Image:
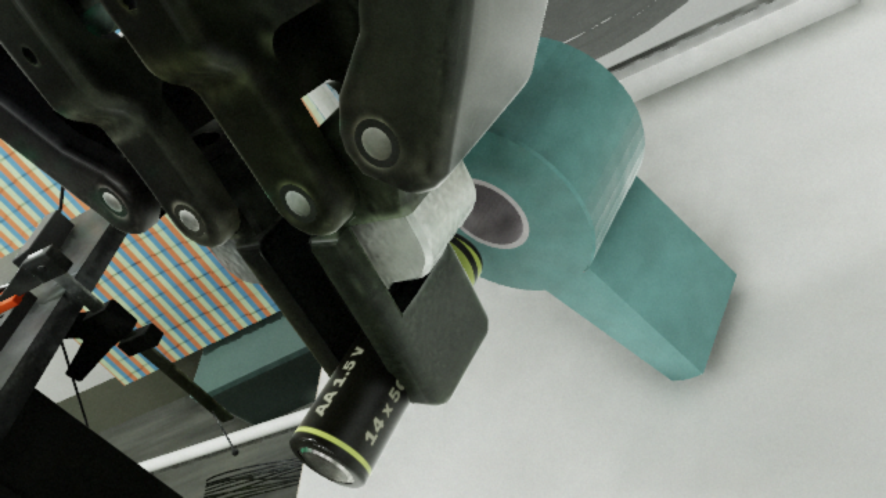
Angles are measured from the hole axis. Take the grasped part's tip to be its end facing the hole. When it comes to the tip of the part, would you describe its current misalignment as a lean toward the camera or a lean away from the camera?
Away
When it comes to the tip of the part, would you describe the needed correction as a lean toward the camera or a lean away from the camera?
Toward
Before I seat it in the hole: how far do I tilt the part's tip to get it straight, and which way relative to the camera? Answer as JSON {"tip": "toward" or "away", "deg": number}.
{"tip": "toward", "deg": 5}
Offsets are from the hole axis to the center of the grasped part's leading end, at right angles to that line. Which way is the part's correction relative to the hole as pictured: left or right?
Right
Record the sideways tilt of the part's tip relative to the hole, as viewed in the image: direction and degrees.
Left, 3°
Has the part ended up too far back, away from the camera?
No
